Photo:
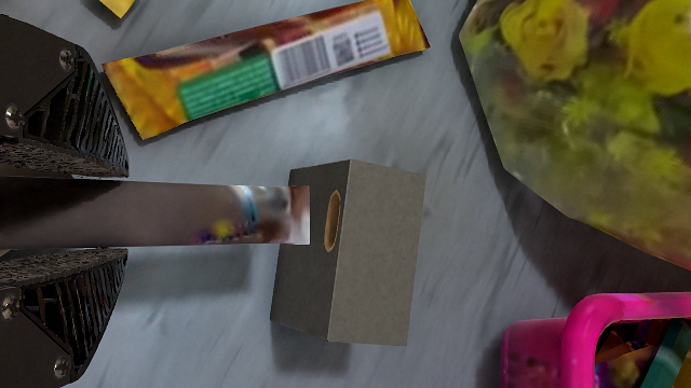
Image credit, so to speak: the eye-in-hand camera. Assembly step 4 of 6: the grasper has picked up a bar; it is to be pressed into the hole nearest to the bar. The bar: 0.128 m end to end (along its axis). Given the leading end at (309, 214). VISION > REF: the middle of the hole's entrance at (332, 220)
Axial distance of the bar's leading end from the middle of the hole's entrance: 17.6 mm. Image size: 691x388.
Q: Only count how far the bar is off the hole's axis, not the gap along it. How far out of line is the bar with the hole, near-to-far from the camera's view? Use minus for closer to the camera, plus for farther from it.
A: -14.6 mm
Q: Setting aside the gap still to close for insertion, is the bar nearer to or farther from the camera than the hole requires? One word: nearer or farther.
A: nearer
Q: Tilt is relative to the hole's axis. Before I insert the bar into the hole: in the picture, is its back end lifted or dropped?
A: Dropped
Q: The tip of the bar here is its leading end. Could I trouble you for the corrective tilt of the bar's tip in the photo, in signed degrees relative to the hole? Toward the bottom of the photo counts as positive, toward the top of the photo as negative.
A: +7°
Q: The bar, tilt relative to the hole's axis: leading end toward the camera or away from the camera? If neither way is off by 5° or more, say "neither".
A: Away
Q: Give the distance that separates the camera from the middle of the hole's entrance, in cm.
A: 26.3 cm
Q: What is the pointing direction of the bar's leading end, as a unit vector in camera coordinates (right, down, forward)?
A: [0.78, 0.03, 0.62]
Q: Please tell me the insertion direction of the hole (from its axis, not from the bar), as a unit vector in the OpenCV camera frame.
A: [0.87, 0.17, 0.47]
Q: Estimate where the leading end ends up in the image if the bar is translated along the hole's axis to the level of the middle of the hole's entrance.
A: (349, 221)
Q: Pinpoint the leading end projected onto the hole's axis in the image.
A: (293, 214)
